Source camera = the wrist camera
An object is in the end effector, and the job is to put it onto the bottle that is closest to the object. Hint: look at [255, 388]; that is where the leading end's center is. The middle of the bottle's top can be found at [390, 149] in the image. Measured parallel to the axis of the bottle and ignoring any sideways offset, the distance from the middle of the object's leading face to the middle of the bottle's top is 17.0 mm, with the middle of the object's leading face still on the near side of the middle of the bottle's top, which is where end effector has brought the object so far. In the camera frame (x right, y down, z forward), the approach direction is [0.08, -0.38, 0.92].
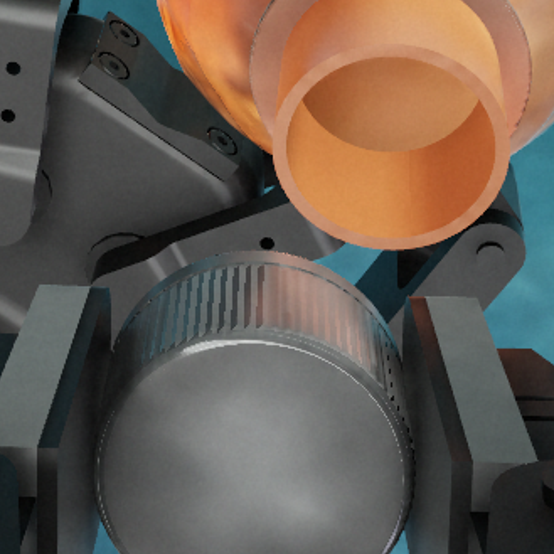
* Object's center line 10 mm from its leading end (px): [254, 440]
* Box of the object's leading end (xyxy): [107, 249, 403, 521]
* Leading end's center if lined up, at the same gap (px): [392, 241]
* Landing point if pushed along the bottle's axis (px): [265, 288]
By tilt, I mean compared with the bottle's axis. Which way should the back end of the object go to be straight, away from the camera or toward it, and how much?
Away from the camera, 11 degrees.
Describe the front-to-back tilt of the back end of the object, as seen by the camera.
Leaning toward the camera
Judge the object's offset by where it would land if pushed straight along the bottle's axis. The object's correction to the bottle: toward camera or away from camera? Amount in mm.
Toward camera, 18.4 mm.
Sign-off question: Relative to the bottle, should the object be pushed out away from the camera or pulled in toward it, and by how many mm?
In toward the camera, 18.4 mm
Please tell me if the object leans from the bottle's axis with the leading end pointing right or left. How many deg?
3° left
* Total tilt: 11°
